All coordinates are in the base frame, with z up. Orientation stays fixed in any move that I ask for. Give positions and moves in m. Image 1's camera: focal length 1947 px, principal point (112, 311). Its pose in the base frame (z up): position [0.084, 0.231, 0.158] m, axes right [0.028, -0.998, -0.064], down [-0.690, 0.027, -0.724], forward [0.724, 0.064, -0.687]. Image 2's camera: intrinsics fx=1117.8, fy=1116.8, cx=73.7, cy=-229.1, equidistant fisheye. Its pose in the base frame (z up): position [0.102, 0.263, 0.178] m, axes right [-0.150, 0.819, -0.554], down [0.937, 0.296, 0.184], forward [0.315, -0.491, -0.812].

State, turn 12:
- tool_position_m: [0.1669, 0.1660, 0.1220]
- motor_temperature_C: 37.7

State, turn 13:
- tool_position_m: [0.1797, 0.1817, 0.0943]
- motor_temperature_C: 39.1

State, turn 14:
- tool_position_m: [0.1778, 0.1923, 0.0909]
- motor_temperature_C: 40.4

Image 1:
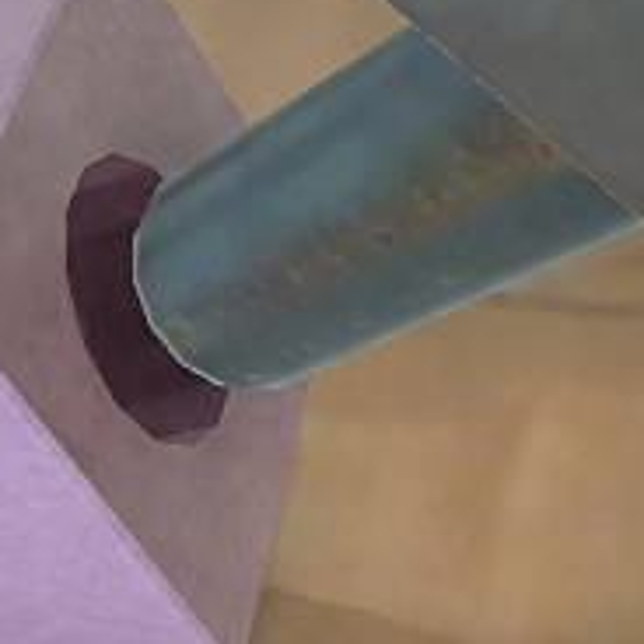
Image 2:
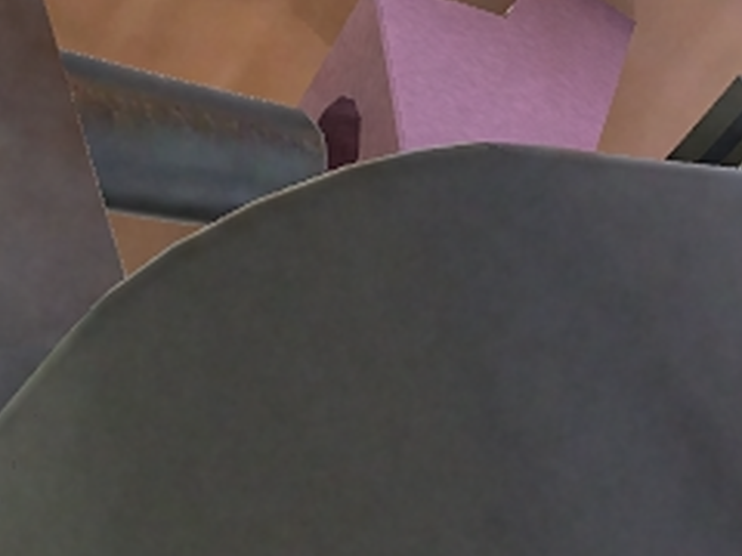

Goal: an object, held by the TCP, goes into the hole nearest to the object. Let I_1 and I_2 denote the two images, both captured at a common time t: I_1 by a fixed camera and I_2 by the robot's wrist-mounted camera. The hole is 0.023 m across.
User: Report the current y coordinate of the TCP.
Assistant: 0.1923 m

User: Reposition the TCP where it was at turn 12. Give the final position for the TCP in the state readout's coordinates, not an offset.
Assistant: [0.1669, 0.1660, 0.1220]

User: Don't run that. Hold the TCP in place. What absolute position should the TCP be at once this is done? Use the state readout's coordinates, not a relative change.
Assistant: [0.1778, 0.1923, 0.0909]
